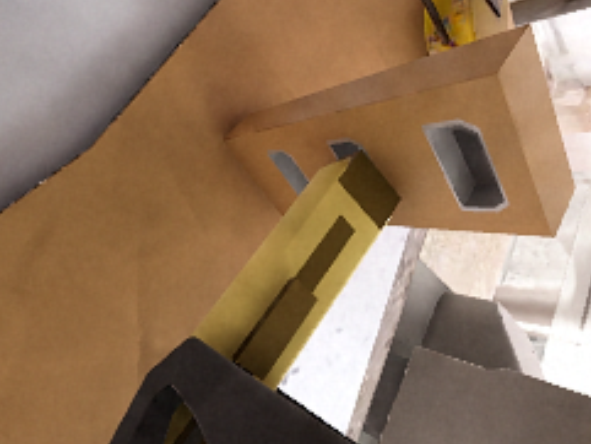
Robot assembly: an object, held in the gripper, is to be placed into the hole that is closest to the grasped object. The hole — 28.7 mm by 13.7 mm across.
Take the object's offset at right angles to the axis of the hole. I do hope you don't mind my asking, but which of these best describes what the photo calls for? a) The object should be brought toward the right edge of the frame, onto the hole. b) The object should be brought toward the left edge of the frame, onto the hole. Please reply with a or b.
b

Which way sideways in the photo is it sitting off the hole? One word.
right

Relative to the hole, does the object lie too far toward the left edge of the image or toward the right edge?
It lies too far toward the right edge.

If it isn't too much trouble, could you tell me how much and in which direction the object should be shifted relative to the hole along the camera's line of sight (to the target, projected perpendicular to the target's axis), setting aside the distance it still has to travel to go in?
2.8 mm away from the camera

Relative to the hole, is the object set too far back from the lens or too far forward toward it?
Too far forward toward the lens, 2.8 mm.

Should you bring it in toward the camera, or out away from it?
Out away from it

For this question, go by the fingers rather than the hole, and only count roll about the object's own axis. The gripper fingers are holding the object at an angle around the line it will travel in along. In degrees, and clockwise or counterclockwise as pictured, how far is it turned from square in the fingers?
10.2 degrees, counterclockwise

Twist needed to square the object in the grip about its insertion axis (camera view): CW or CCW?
CW

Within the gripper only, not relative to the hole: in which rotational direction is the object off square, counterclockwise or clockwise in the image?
Counterclockwise

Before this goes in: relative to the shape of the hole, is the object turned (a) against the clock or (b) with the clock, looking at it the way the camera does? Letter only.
a

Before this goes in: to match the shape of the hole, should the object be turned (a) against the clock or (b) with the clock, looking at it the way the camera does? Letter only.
b
